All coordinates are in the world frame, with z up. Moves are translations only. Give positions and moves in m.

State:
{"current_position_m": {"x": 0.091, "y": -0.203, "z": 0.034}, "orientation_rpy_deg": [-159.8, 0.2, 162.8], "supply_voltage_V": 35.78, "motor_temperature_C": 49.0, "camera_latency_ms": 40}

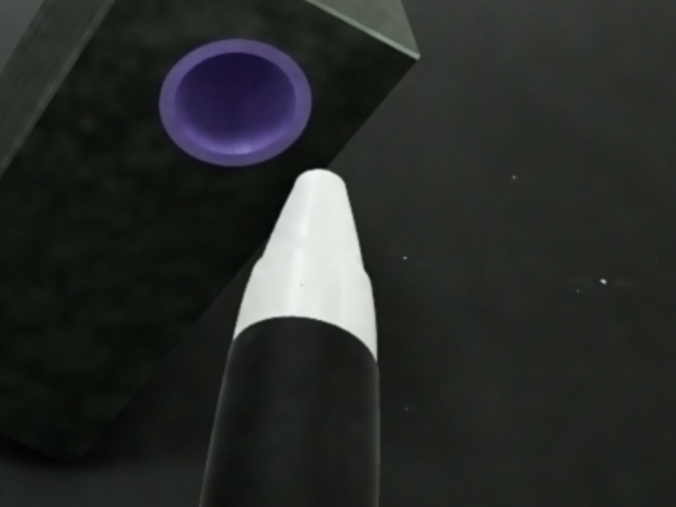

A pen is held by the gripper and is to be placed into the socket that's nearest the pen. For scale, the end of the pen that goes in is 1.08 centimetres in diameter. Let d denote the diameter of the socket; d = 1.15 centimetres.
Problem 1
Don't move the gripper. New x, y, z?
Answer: {"x": 0.091, "y": -0.203, "z": 0.034}
